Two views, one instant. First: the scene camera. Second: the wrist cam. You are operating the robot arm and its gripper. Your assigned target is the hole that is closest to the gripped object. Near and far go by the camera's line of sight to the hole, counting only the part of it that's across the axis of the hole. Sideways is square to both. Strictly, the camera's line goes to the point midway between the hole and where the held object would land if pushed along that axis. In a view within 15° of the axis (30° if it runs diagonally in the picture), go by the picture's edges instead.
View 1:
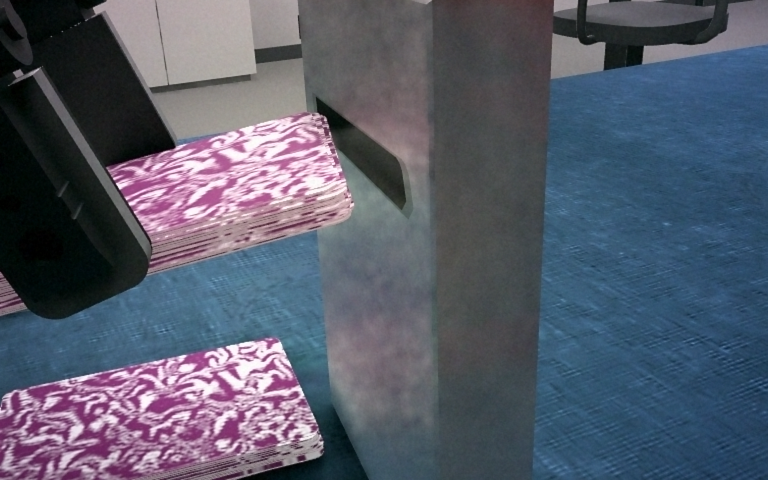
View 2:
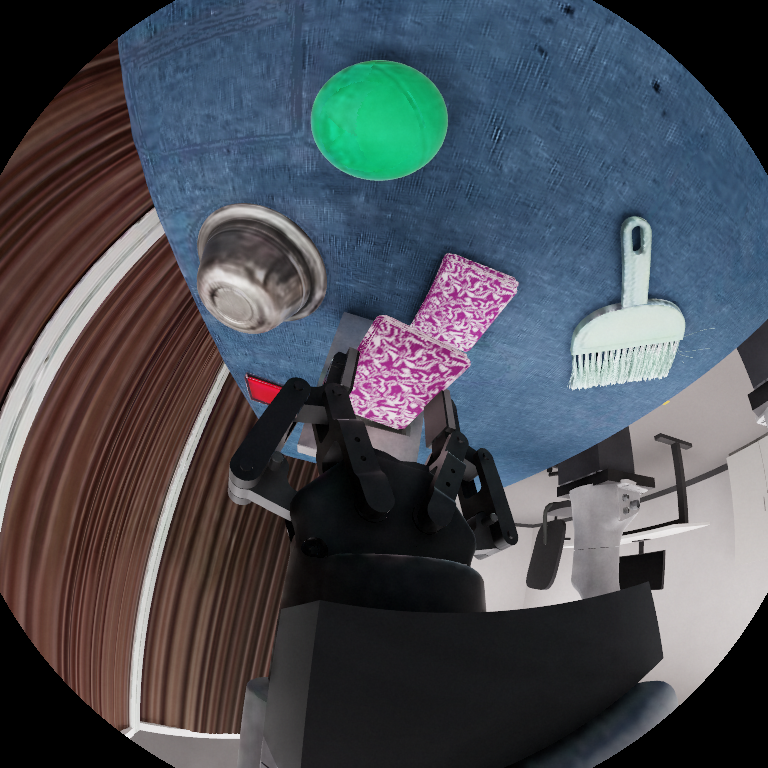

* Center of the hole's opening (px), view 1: [353, 143]
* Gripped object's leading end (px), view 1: [339, 155]
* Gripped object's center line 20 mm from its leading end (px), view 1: [247, 179]
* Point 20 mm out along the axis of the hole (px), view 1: [262, 156]
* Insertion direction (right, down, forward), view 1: [0.94, -0.17, 0.28]
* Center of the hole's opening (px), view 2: [367, 419]
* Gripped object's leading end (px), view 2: [364, 415]
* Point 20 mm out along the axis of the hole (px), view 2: [372, 409]
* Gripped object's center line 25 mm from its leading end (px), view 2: [378, 398]
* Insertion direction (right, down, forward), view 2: [-0.25, 0.46, 0.85]
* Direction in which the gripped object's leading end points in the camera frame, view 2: [-0.44, 0.55, 0.71]
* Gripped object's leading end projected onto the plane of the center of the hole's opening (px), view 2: [363, 417]
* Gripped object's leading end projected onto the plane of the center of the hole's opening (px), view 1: [358, 152]

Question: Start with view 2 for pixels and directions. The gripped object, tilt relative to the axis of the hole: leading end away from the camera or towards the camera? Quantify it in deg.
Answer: 13° towards

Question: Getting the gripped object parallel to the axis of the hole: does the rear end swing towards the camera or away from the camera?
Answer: Towards

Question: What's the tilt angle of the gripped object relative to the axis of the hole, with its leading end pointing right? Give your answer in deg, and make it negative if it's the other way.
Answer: -7

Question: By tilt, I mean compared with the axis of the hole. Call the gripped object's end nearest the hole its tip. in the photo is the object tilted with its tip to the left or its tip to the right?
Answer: left

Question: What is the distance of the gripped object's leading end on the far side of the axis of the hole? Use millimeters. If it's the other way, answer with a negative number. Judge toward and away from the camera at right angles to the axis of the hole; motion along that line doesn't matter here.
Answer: 0.3

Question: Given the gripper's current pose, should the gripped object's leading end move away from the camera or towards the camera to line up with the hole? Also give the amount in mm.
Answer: 0.3 mm towards
